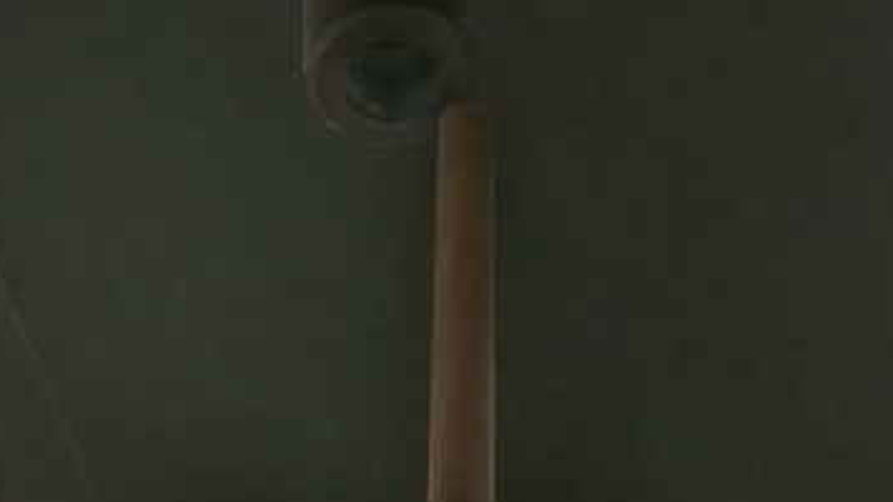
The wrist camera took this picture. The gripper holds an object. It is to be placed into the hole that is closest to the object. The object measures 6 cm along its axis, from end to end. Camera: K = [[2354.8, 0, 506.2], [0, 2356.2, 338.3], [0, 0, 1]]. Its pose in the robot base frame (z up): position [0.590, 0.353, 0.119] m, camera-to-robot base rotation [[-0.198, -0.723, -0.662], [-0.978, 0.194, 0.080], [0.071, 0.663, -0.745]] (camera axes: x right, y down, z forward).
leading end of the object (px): (466, 119)
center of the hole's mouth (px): (392, 81)
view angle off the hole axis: 35 deg
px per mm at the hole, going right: 21.7
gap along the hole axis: 2.0 mm
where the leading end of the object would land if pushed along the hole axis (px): (463, 93)
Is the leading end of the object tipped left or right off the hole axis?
right
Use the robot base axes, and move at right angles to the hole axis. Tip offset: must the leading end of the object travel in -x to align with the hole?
no
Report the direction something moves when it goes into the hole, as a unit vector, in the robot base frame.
[0.00, 0.00, -1.00]
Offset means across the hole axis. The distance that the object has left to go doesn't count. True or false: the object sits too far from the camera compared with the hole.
True
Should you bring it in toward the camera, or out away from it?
In toward the camera
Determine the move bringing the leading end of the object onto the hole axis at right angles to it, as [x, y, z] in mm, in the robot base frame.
[1.5, 3.0, 0.0]
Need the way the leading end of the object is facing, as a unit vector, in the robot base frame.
[0.00, -0.07, -1.00]
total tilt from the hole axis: 4 deg
